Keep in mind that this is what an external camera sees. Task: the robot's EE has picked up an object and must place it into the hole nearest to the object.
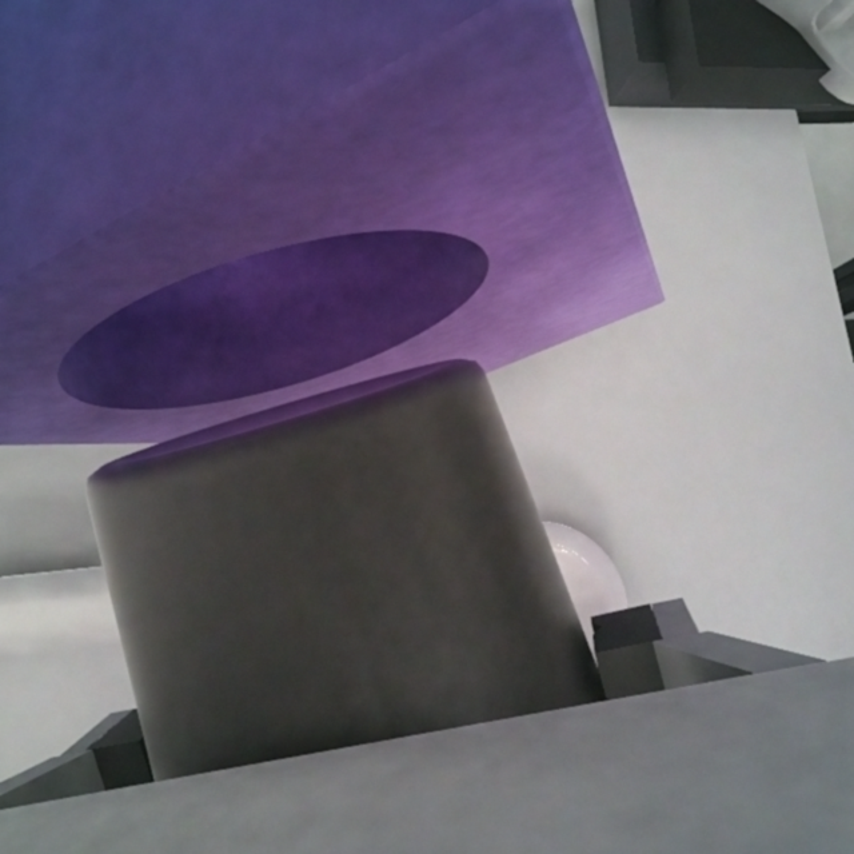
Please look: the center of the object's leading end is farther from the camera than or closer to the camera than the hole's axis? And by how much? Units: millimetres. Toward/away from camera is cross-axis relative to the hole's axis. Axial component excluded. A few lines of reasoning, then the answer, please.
Leading end at (287, 409), hole at (287, 335)
Gap along the axis ≈ 14.4 mm
Pushed straight in, it lands at (260, 322)
Its miss has a component of 19.4 px closer to the camera
Scale that way ≈ 1.89 px/mm
Offset = 19.4 / 1.89 = 10.3 mm
Final answer: closer, 10.3 mm
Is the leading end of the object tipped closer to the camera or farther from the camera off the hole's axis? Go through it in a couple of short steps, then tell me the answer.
If it were straight, the object would be seen about 78° from end-on
It's seen about 92° from end-on
Its tail end leans 92 - 78 = 14° farther from the camera, so its leading end points closer to the camera
Final answer: closer
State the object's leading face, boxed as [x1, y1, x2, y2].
[83, 354, 476, 473]
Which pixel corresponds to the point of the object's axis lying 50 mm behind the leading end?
(380, 705)
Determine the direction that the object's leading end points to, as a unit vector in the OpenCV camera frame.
[-0.28, -0.95, -0.12]
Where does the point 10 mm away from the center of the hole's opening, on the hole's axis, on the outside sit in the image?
(305, 389)
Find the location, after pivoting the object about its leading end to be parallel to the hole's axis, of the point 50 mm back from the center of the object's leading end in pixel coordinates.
(388, 731)
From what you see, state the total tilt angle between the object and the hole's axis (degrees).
14°
